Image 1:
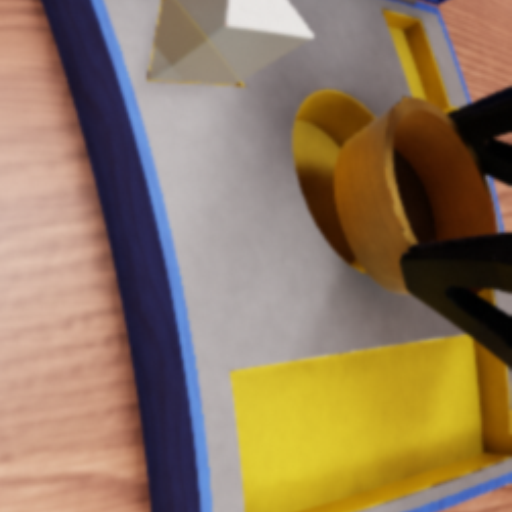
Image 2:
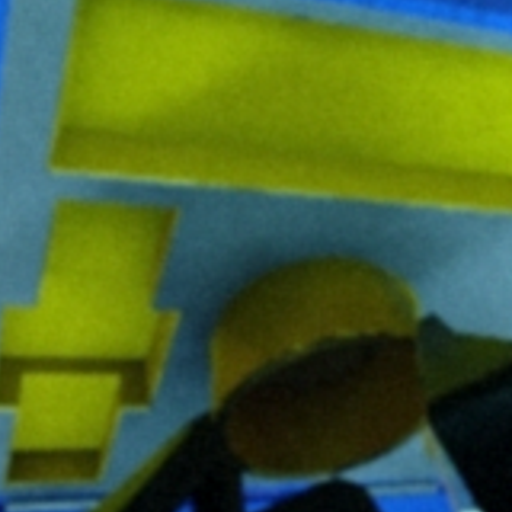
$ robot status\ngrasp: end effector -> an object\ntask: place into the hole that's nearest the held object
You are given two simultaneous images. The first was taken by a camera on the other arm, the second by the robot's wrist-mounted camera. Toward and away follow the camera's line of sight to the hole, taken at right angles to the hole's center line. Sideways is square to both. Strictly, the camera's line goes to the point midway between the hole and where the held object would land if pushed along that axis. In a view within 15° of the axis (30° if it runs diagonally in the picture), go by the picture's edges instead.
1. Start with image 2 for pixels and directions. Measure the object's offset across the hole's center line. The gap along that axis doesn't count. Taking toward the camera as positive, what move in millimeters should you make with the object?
-12.6 mm
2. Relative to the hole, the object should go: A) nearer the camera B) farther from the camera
B
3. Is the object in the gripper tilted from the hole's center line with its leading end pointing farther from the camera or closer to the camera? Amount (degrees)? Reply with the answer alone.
1° closer
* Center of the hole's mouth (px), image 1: (359, 180)
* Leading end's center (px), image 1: (386, 213)
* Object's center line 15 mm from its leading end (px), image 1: (419, 203)
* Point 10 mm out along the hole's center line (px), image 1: (381, 173)
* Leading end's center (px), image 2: (309, 321)
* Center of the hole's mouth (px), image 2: (317, 339)
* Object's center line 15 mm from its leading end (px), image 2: (322, 371)
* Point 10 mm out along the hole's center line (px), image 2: (325, 371)
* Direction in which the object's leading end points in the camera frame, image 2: [-0.22, -0.56, 0.80]
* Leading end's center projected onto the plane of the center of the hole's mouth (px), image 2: (307, 312)
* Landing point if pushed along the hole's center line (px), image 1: (379, 215)
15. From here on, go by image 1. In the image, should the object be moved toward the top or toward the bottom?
Top
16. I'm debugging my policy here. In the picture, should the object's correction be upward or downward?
Upward
